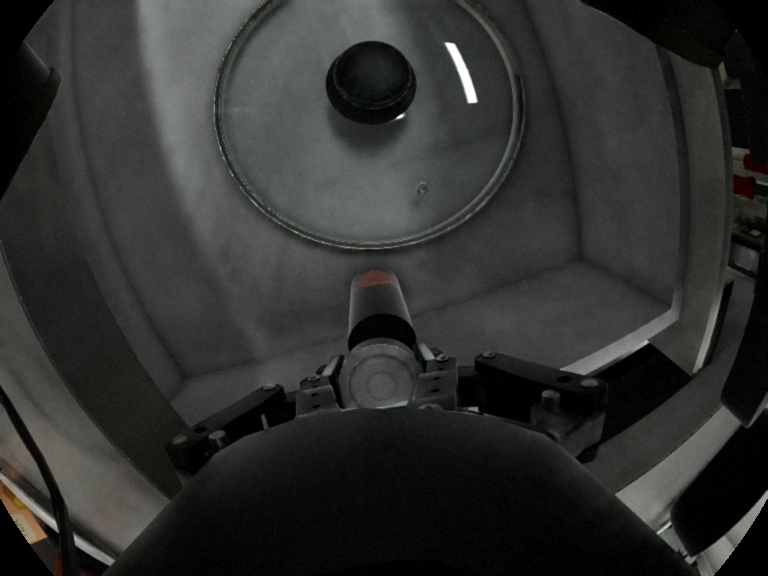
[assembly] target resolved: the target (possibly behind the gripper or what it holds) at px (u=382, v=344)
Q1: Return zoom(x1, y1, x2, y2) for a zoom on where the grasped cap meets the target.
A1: zoom(310, 280, 480, 450)
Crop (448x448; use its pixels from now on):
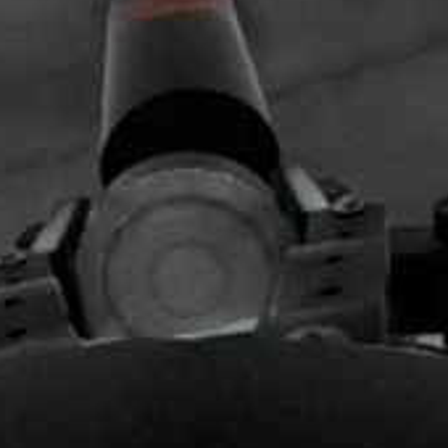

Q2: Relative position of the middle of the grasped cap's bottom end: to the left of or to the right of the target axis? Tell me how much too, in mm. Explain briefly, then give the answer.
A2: Leading end at (187, 254), target at (190, 169)
Gap along the axis ≈ 29.4 mm
Pushed straight on, it lands at (178, 171)
Its miss has a component of 12.3 px to the left
Scale that way ≈ 4.54 px/mm
Offset = 12.3 / 4.54 = 2.7 mm
Answer: Left, 2.7 mm

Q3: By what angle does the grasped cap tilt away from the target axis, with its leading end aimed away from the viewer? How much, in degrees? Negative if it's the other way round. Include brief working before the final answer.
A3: Leading end at (187, 254)
10 mm back along its center line: (188, 274)
If it were straight, that would be at (191, 289)
The difference has a component of 13.3 px toward the viewer
At about 4.17 px/mm, that's 13.3 / 4.17 = 3.2 mm
Its rear end leans asin(3.2 / 10) = 19° that way, so its leading end points away from the viewer
Answer: 19

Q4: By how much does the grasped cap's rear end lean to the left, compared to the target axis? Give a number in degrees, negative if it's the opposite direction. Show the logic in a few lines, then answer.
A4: Leading end at (187, 254)
10 mm back along its center line: (188, 274)
If it were straight, that would be at (191, 289)
The difference has a component of 1.0 px to the left
At about 5.62 px/mm, that's 1.0 / 5.62 = 0.2 mm
Its rear end leans asin(0.2 / 10) = 1° that way, so its leading end points to the right
Answer: 1

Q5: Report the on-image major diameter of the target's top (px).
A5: 182 px

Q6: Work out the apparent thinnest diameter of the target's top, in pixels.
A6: 151 px

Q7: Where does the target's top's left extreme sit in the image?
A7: (99, 179)

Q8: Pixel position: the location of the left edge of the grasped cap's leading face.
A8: (82, 265)

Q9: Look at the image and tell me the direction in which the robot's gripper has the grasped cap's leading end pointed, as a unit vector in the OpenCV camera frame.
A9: [-0.02, -0.07, 1.00]

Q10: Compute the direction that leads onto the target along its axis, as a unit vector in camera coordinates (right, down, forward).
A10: [-0.08, -0.38, 0.92]
